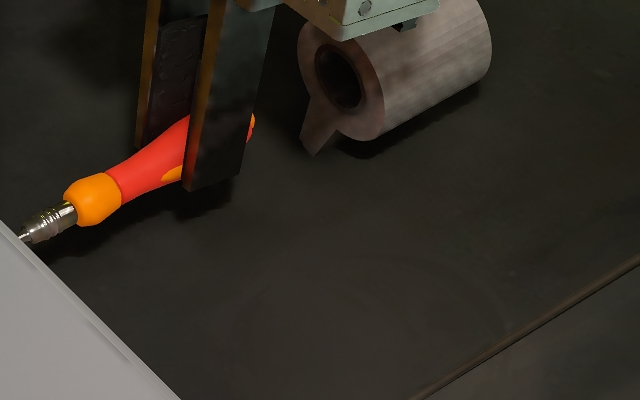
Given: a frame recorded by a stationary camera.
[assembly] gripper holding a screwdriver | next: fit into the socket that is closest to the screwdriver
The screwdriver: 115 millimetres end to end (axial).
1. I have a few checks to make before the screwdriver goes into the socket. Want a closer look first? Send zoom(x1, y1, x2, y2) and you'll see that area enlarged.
zoom(90, 0, 460, 370)
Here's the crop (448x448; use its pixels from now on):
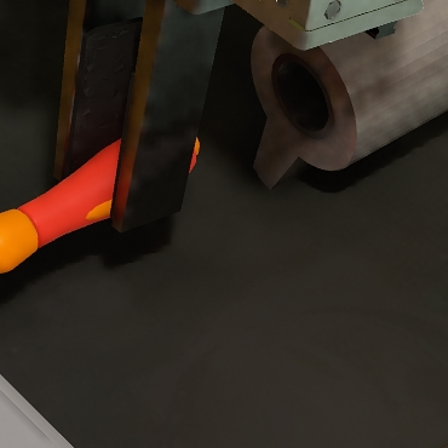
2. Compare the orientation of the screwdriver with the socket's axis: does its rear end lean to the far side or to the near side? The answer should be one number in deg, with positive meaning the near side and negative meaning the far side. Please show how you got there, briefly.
If it were straight, the screwdriver would be seen about 61° from end-on
It's seen about 62° from end-on
Its rear end leans 62 - 61 = 1° to the far side, so its leading end points to the near side
So: -1
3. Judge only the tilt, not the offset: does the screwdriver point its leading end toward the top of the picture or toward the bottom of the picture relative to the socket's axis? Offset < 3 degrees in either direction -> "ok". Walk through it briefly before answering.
Leading end at (194, 138)
50 mm back along its center line: (61, 210)
If it were straight, that would be at (62, 209)
The difference has a component of 0.4 px toward the bottom of the picture
At about 3.42 px/mm, that's 0.4 / 3.42 = 0.1 mm
Its rear end leans asin(0.1 / 50) = 0° that way
So: ok
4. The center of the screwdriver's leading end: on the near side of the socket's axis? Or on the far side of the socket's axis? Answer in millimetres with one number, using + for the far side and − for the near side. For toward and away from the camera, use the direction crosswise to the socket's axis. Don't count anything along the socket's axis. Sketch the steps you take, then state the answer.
Leading end at (194, 138), socket at (302, 97)
Gap along the axis ≈ 40.7 mm
Pushed straight in, it lands at (296, 84)
Its miss has a component of 0.1 px to the far side
Scale that way ≈ 1.68 px/mm
Offset = 0.1 / 1.68 = 0.1 mm
So: 0.1
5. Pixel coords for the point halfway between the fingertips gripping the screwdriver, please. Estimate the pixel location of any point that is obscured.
(117, 190)
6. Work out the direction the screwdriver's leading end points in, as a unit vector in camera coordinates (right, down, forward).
[0.76, -0.44, 0.48]
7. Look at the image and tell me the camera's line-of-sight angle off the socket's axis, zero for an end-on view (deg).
59
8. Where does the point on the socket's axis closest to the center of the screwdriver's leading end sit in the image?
(201, 151)
